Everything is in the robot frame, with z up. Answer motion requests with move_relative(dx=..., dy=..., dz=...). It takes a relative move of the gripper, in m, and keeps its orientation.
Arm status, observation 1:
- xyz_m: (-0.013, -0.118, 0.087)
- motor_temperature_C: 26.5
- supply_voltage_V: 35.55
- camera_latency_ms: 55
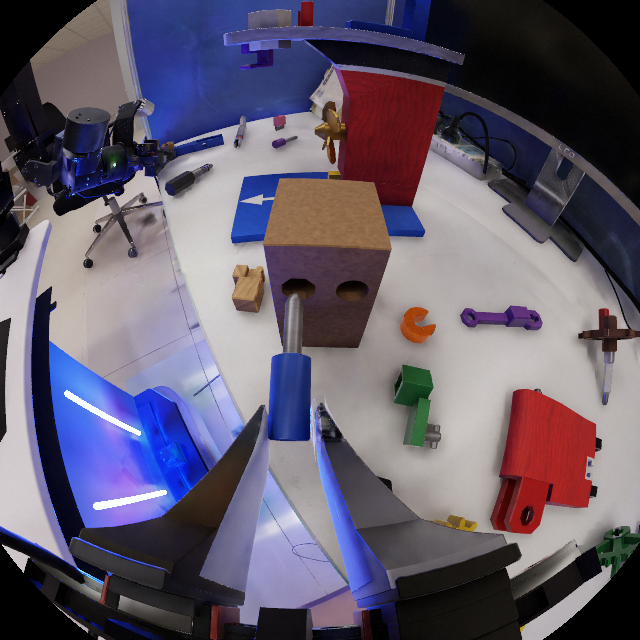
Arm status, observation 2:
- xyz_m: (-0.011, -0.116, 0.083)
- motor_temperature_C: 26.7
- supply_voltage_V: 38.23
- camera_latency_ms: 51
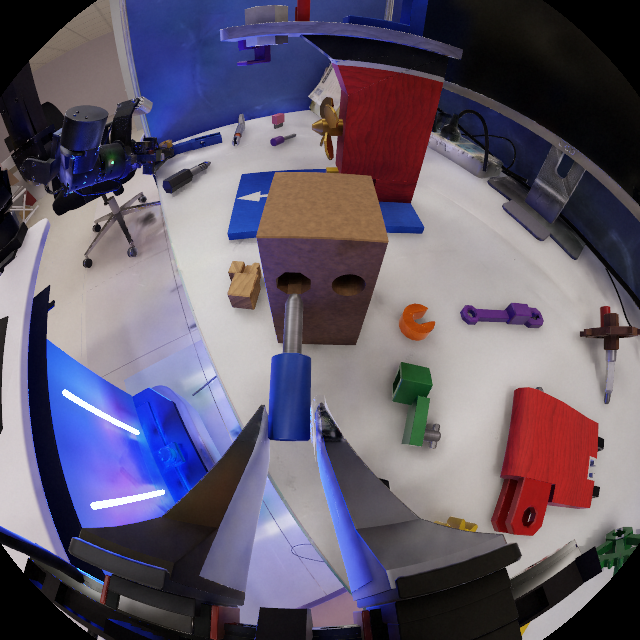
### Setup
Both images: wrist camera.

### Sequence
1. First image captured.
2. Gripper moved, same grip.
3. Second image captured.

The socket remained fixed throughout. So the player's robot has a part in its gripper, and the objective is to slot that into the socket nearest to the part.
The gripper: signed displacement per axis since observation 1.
(0.002, 0.002, -0.004)
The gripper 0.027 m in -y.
move_relative(dx=0.000, dy=-0.027, dz=0.000)
